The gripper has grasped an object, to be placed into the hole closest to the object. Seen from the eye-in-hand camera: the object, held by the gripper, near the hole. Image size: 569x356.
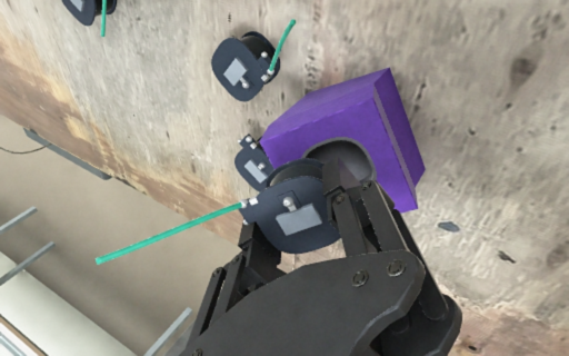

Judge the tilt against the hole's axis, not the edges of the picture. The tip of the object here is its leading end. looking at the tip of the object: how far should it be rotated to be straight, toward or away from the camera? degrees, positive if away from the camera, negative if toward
-2°

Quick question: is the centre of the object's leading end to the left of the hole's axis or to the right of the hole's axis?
Left

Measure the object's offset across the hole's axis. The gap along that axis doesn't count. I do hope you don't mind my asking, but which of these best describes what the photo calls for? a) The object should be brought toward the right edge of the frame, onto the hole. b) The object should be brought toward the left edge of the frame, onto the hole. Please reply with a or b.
a

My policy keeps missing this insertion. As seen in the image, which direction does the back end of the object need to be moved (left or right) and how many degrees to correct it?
Left, 4 degrees

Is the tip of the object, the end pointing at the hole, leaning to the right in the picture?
No
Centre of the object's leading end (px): (303, 190)
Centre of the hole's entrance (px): (337, 171)
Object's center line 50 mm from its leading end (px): (292, 266)
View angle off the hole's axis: 30°
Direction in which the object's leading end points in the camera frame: [0.12, -0.49, 0.86]
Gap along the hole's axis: 22 mm
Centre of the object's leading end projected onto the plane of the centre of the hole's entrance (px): (310, 166)
